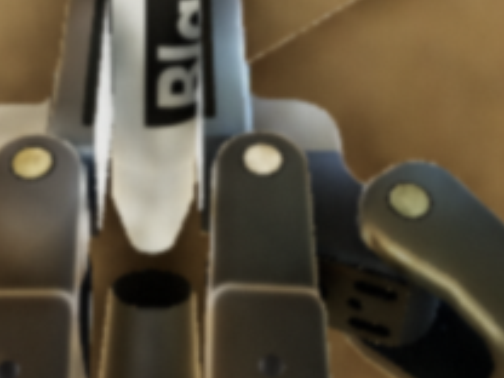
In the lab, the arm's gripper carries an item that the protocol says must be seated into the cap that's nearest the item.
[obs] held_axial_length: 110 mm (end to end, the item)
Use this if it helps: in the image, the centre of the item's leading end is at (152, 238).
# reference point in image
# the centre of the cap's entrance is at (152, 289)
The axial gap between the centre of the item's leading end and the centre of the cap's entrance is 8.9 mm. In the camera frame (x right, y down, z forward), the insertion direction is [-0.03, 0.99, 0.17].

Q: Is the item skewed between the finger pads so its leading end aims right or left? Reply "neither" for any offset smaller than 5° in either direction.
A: neither
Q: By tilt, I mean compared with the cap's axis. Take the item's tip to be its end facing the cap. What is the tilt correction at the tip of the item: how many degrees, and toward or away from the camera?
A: 14° toward the camera
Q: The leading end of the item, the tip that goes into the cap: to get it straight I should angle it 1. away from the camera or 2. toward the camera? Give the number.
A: 2
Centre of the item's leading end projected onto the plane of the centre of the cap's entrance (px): (151, 284)
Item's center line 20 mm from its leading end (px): (153, 143)
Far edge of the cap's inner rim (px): (152, 271)
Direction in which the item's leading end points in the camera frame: [-0.02, 0.92, 0.40]
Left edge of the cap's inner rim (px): (111, 289)
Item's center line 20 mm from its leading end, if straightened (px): (155, 131)
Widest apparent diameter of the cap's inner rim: 81 px
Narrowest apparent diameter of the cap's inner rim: 39 px
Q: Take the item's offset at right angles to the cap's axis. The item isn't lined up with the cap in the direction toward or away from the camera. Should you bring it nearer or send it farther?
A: Nearer
